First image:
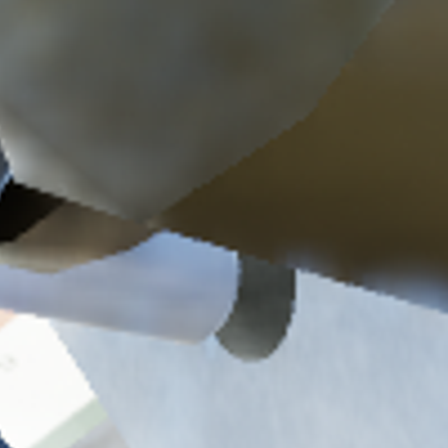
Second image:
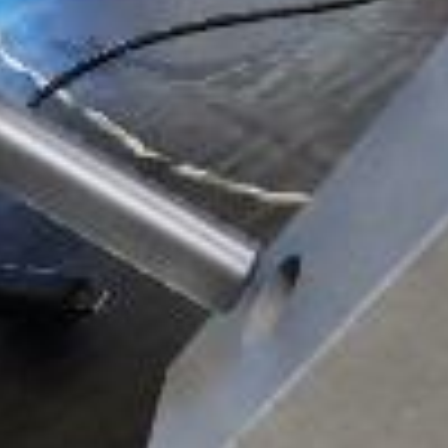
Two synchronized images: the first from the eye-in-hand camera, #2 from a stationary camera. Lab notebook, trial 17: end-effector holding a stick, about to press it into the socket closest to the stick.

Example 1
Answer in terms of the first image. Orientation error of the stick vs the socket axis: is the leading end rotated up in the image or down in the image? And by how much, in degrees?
Down, 12 degrees
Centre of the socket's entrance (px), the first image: (243, 275)
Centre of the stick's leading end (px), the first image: (205, 281)
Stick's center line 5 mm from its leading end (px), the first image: (141, 268)
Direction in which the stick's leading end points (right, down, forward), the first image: [0.87, 0.26, 0.42]
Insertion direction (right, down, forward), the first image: [0.88, 0.05, 0.47]
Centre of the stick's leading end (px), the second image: (247, 284)
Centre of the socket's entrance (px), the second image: (271, 299)
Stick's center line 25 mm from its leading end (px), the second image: (37, 161)
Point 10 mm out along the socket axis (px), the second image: (190, 252)
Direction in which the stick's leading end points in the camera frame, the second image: [0.87, 0.49, 0.09]
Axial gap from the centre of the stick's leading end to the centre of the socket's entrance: 3 mm
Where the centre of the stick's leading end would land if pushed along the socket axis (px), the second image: (272, 298)
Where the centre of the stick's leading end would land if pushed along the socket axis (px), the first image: (245, 278)
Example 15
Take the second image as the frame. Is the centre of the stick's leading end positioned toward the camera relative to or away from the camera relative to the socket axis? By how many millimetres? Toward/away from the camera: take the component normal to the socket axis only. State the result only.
0 mm
